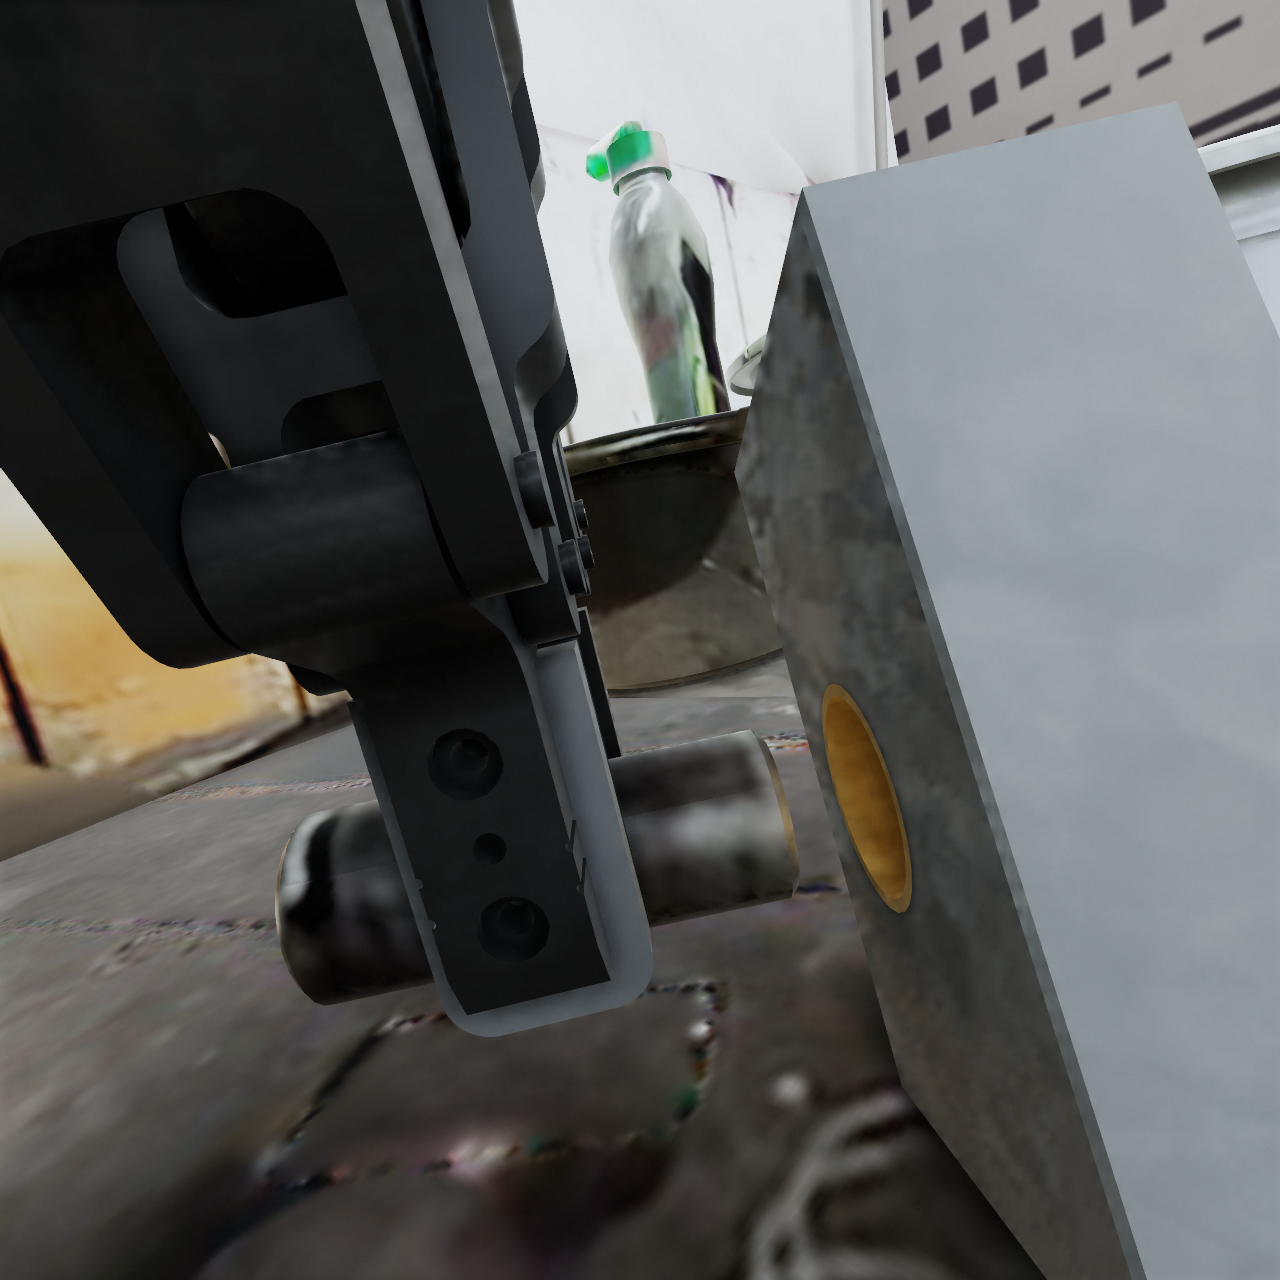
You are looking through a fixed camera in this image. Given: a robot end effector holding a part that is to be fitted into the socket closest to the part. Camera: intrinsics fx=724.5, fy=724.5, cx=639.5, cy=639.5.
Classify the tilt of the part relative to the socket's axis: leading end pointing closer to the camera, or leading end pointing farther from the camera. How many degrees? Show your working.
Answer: Leading end at (777, 809)
50 mm back along its center line: (386, 892)
If it were straight, that would be at (389, 902)
The difference has a component of 1.3 px closer to the camera
At about 3.18 px/mm, that's 1.3 / 3.18 = 0.4 mm
Its tail end leans asin(0.4 / 50) = 0° that way
=> 0 degrees
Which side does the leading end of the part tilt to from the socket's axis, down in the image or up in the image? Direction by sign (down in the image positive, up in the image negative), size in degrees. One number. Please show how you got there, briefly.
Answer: Leading end at (777, 809)
50 mm back along its center line: (386, 892)
If it were straight, that would be at (389, 902)
The difference has a component of 10.0 px up in the image
At about 8.32 px/mm, that's 10.0 / 8.32 = 1.2 mm
Its tail end leans asin(1.2 / 50) = 1° that way, so its leading end points down in the image
=> 1
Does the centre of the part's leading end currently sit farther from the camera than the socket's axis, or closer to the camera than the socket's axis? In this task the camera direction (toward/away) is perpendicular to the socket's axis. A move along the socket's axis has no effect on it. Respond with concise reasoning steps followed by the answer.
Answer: Leading end at (777, 809), socket at (861, 794)
Gap along the axis ≈ 7.7 mm
Pushed straight in, it lands at (837, 795)
Its miss has a component of 23.5 px farther from the camera
Scale that way ≈ 1.96 px/mm
Offset = 23.5 / 1.96 = 12.0 mm
=> Farther
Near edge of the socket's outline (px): (889, 788)
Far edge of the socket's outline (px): (839, 799)
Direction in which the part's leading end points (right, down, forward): [0.98, -0.20, 0.01]
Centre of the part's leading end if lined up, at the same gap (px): (792, 810)
